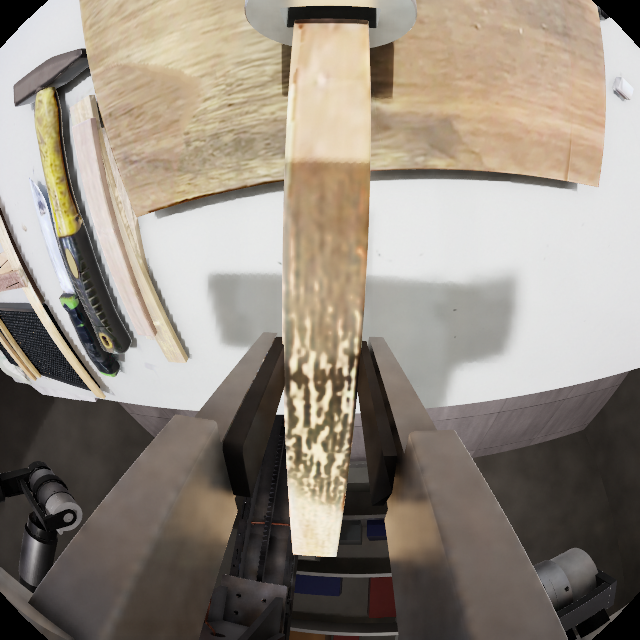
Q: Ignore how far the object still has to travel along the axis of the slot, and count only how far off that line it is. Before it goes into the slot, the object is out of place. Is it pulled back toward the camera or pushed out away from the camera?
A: Pushed out

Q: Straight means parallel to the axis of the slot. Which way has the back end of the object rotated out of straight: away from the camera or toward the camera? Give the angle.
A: Toward the camera, 8°
